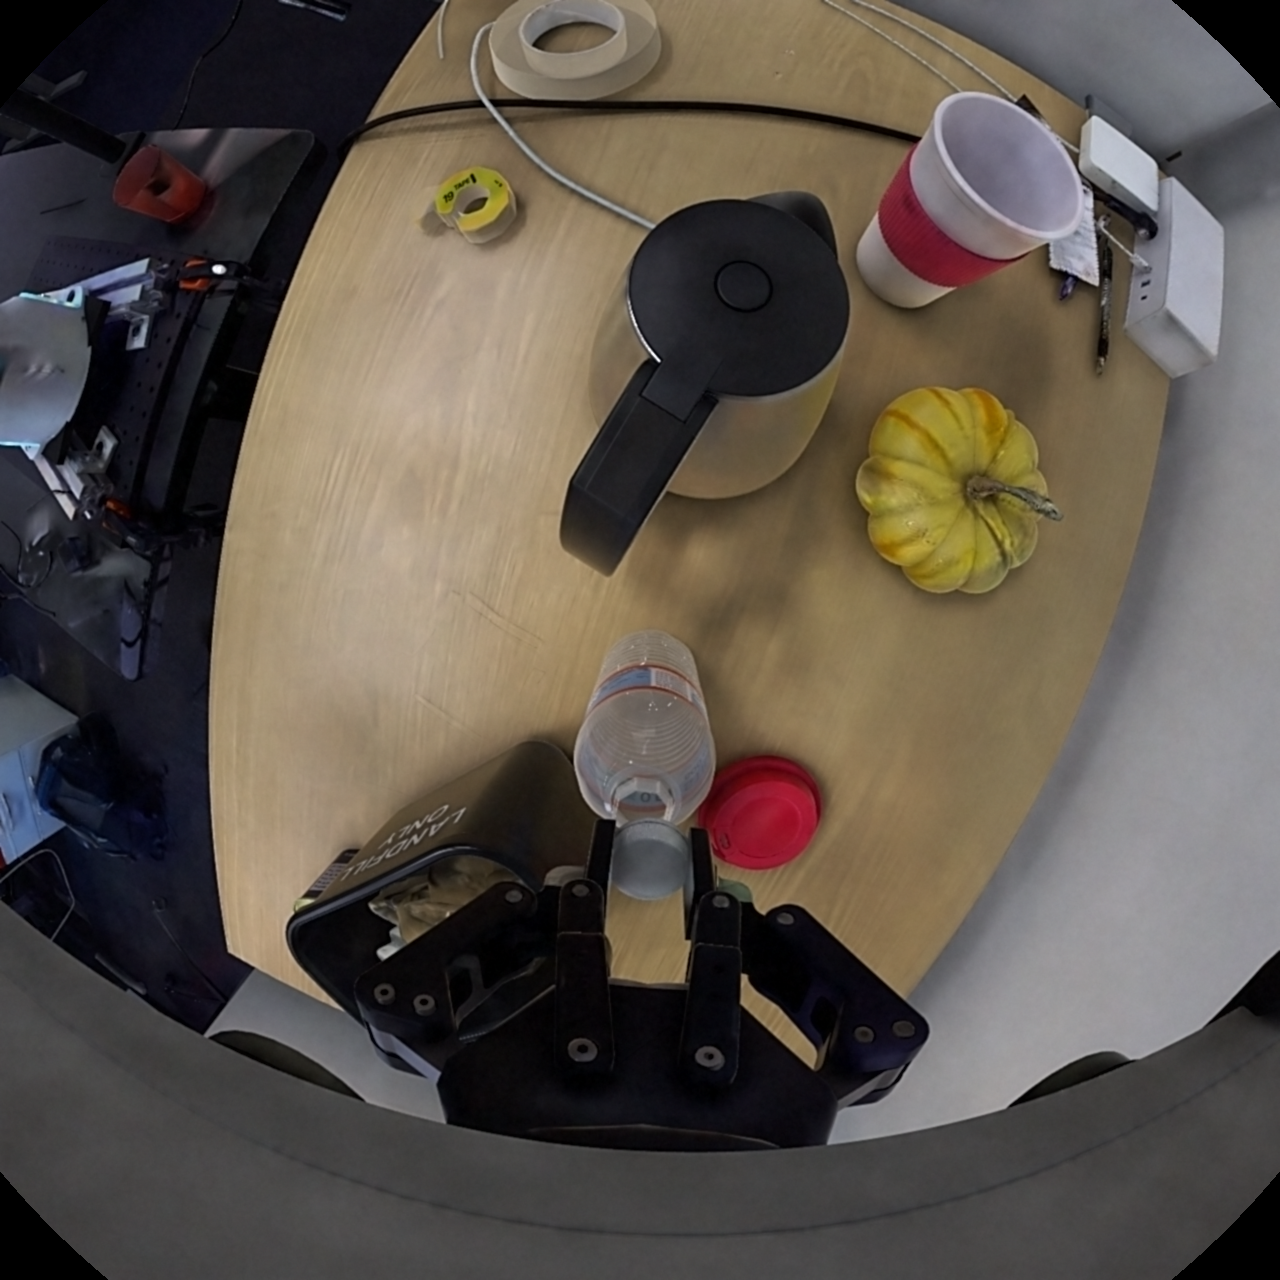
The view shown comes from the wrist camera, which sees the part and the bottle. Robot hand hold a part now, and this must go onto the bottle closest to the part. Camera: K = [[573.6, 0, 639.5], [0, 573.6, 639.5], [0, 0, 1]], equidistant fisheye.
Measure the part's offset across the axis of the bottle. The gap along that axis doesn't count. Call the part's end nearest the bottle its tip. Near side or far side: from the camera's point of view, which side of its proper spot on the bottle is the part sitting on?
Far side
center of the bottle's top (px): (641, 814)
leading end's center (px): (649, 850)
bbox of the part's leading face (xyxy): [609, 817, 690, 881]
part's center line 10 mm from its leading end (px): (648, 867)
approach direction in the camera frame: [0.03, -0.23, 0.97]
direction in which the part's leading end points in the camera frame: [0.04, -0.25, 0.97]
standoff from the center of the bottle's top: 16 mm
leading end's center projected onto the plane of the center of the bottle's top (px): (650, 826)
